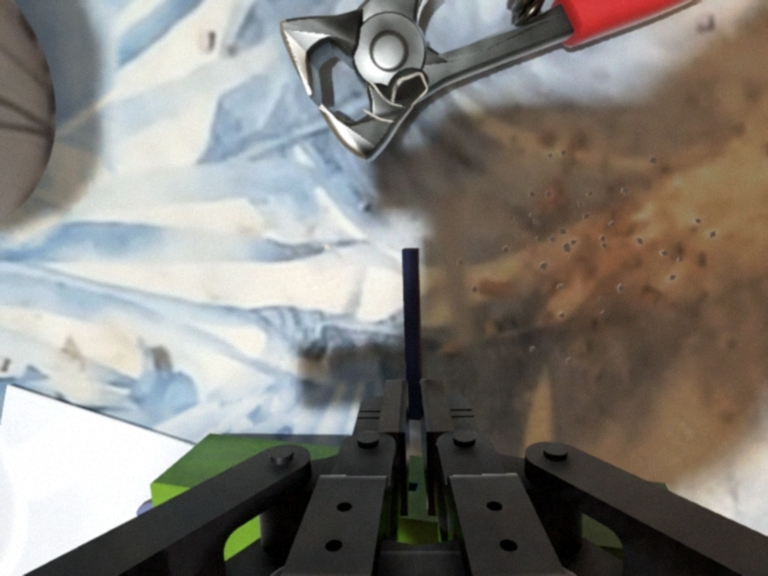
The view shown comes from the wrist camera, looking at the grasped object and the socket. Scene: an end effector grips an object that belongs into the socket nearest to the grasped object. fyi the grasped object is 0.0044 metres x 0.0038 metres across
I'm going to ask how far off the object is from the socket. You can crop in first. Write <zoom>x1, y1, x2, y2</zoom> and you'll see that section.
<zoom>280, 290, 540, 550</zoom>
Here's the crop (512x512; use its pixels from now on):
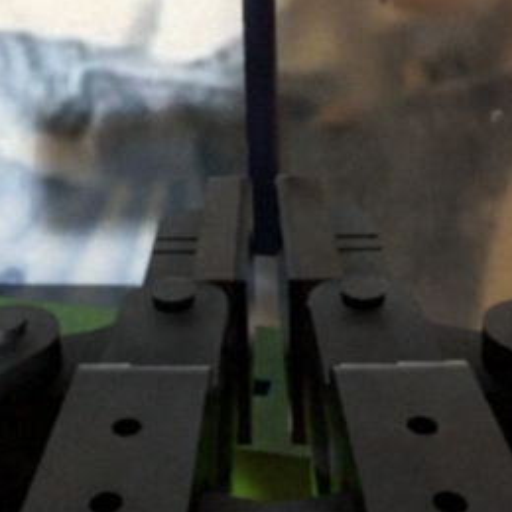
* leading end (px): (265, 251)
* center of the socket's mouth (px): (254, 386)
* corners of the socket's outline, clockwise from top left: (241, 377), (272, 380), (267, 397), (235, 393)
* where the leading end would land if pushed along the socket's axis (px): (267, 396)
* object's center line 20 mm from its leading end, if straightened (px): (263, 129)

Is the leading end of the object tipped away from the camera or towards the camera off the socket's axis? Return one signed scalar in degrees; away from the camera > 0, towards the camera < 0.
-1

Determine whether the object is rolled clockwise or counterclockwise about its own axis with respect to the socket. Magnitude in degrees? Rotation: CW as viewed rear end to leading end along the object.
Unclear from this view: somewhere between 16 degrees clockwise and 13 degrees counterclockwise. A closer look or another angle would help.

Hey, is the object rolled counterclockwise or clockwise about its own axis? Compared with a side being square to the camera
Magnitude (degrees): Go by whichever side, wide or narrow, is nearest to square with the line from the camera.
Can't tell exactly from this view: somewhere between 30 degrees clockwise and 0 degrees. A closer look or another angle would help.

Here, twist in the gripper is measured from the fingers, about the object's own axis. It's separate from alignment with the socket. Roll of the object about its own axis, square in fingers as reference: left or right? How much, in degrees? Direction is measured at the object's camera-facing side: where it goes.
Can't tell exactly from this view: somewhere between 17 degrees left and 12 degrees right. I'd look again from closer, or from another side.

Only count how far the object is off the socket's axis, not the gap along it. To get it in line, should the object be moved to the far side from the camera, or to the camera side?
To the far side from the camera, 2.6 mm.

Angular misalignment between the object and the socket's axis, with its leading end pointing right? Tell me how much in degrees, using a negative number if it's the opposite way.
1
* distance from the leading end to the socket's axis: 3.4 mm
